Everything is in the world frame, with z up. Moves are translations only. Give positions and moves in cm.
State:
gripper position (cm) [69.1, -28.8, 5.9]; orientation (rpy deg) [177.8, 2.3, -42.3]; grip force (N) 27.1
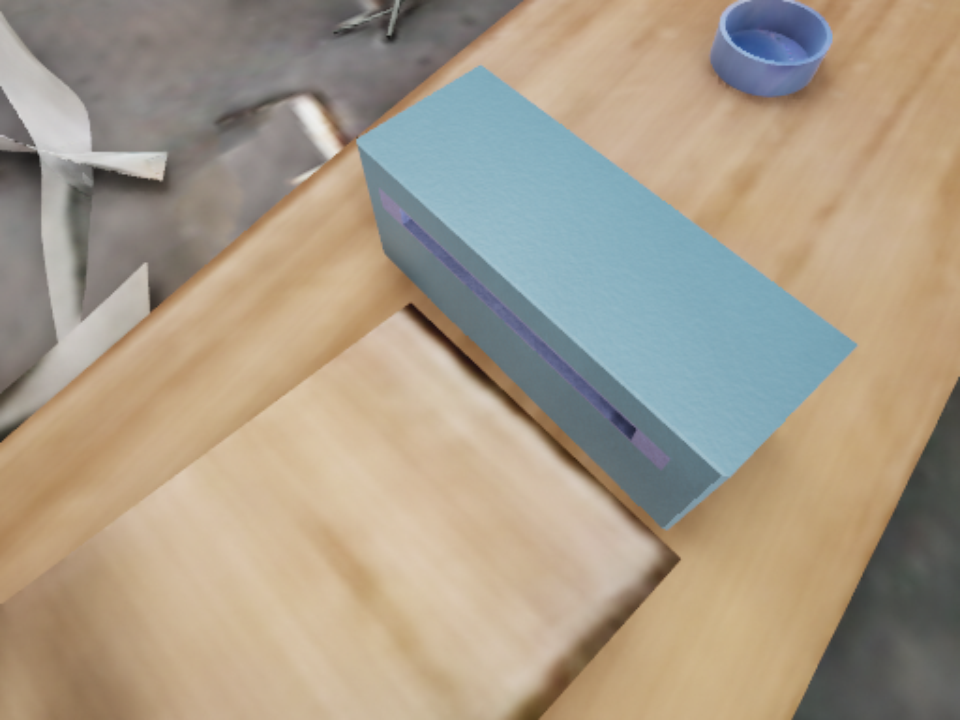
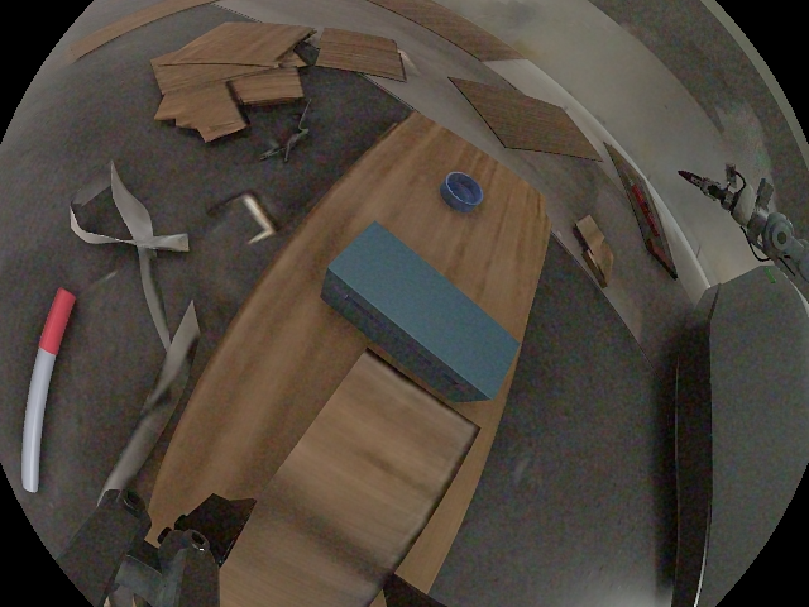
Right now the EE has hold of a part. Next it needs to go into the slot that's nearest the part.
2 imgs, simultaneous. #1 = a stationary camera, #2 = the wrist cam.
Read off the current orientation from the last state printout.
[177.8, 2.3, -42.3]
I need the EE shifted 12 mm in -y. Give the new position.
[69.1, -30.0, 5.9]
